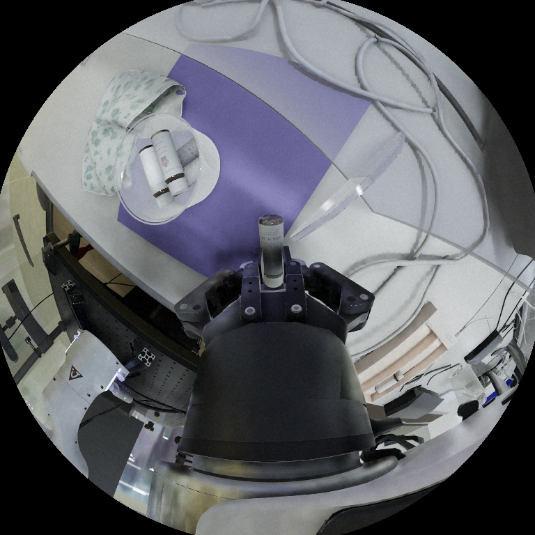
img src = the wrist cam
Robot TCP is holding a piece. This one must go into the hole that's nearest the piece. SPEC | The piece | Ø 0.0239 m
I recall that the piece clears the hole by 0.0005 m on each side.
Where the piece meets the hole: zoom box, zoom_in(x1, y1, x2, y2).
zoom_in(230, 200, 340, 310)
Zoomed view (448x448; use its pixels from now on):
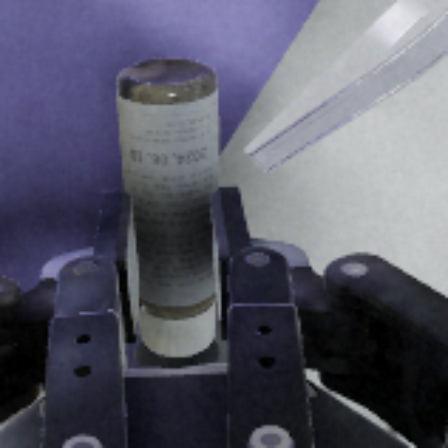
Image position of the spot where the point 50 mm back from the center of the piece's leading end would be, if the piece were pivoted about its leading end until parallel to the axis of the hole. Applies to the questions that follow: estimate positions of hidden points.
(171, 166)
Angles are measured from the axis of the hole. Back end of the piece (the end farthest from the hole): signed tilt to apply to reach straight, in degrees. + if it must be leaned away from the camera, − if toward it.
7.5°
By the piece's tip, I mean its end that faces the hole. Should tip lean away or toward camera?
toward
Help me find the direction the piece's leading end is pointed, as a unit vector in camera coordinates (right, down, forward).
[0.05, 0.83, 0.56]
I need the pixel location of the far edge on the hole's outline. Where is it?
(176, 330)
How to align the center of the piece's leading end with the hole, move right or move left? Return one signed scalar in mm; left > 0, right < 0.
0.5
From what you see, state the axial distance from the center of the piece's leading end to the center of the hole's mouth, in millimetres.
5.4 mm
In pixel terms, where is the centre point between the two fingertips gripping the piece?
(173, 224)
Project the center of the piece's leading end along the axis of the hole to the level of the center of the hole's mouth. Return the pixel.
(178, 350)
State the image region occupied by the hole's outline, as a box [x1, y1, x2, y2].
[133, 330, 220, 376]
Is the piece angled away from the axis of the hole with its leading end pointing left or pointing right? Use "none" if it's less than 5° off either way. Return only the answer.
none
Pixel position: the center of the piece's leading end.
(178, 334)
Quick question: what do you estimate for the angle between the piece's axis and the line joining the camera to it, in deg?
51.5°
